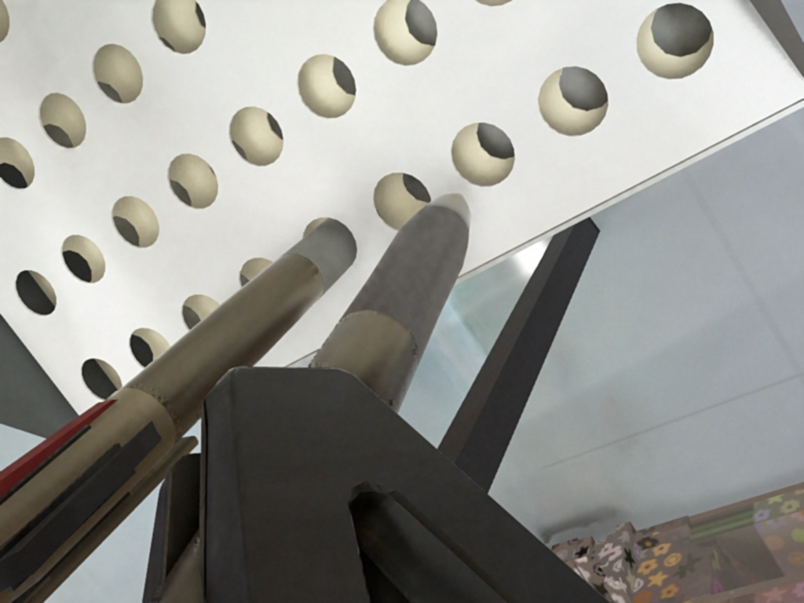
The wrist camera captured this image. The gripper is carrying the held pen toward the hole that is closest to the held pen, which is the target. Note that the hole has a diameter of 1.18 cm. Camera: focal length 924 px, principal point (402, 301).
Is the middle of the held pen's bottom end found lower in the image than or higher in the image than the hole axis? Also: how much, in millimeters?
lower, 2.6 mm
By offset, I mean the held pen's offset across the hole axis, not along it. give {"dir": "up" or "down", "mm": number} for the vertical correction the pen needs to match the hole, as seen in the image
{"dir": "up", "mm": 2.6}
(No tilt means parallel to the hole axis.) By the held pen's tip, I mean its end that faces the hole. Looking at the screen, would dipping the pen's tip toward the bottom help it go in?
Yes
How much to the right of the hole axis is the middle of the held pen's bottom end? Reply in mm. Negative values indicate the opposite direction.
0.4
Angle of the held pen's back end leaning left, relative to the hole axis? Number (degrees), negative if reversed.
-5
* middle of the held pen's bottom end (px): (457, 199)
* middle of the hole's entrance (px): (482, 155)
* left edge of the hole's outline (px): (450, 151)
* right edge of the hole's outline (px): (515, 158)
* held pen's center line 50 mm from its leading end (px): (374, 350)
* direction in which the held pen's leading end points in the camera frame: [0.25, -0.45, 0.86]
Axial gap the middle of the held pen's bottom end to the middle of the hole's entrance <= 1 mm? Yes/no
no
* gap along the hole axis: 16.9 mm
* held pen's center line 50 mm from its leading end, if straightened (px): (338, 334)
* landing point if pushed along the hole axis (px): (484, 169)
